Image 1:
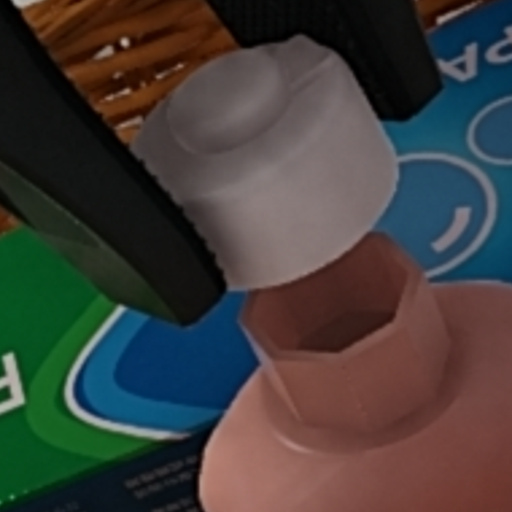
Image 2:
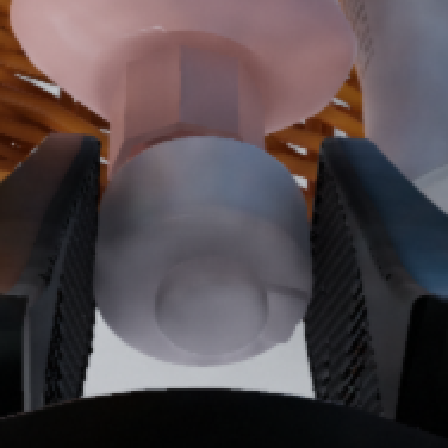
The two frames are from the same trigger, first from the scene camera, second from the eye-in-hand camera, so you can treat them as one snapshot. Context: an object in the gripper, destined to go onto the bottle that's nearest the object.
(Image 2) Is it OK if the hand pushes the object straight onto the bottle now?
No. Swing the object's rear end 10° away from the camera, pivoting on its leading end. Move the object 2.2 mm left and 4.3 mm away from the camera. Then guide it straight on.

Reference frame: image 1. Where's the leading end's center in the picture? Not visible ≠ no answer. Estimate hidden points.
(286, 211)

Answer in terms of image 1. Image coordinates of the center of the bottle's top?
(326, 295)

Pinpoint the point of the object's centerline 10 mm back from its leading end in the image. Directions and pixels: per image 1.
(246, 148)

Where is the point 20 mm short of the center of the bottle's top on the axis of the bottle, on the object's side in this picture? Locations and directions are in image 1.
(274, 179)

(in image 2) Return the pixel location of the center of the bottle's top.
(186, 174)

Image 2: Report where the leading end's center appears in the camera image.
(204, 213)

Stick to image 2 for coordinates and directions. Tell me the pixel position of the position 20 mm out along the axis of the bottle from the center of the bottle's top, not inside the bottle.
(185, 299)

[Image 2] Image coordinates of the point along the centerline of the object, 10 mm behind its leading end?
(203, 268)

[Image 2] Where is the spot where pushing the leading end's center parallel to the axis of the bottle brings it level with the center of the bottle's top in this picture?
(203, 152)

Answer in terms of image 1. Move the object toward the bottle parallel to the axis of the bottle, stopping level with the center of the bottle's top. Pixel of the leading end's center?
(311, 267)

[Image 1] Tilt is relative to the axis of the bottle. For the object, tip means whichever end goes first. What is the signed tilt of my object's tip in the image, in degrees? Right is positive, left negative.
6°

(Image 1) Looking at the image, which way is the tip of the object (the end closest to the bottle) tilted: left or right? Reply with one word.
right
